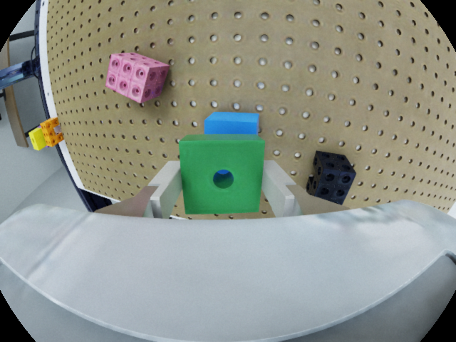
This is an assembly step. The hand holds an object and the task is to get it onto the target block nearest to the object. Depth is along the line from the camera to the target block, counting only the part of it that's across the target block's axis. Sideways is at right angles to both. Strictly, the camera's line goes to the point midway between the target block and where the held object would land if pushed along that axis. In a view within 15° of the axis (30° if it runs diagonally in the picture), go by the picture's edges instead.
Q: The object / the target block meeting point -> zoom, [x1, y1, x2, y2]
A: [180, 100, 310, 230]
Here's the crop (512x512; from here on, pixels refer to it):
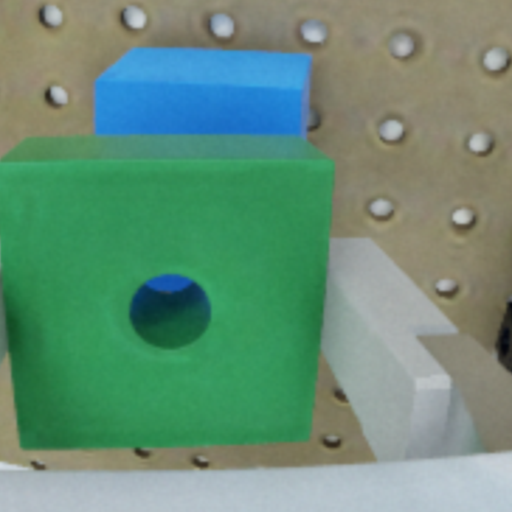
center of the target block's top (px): (188, 197)
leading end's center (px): (163, 264)
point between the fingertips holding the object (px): (163, 277)
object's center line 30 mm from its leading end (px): (164, 315)
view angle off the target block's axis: 30 degrees
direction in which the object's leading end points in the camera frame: [-0.04, -0.34, 0.94]
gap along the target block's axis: 25 mm
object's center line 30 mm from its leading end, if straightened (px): (124, 344)
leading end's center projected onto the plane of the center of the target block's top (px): (188, 213)
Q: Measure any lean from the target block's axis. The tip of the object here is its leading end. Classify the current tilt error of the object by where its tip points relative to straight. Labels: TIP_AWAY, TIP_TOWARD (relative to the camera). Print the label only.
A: TIP_AWAY
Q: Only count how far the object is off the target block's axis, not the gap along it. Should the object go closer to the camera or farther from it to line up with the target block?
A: Closer
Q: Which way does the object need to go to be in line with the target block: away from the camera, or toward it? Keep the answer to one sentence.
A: It needs to go toward the camera.
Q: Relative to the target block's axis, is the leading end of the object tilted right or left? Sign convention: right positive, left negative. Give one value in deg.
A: -8
